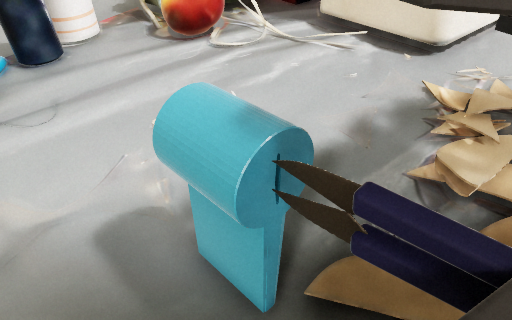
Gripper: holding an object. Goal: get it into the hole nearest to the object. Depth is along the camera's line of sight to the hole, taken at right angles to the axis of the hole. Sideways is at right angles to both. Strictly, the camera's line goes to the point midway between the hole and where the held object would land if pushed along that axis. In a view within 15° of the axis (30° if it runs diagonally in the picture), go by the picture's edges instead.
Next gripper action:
Tilt the object's rear end 4.3° down in the image, pivoting on its leading end. Shift the object 8.8 mm away from the camera. Then slide it straight in.
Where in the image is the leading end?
(271, 174)
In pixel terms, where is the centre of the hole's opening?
(277, 180)
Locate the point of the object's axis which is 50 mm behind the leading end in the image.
(419, 248)
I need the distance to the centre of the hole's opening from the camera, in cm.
13.4 cm
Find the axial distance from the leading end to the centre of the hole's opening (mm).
2.3 mm
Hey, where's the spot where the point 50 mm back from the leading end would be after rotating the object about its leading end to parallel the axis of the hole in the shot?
(413, 262)
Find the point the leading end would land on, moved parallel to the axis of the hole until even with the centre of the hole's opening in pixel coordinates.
(266, 171)
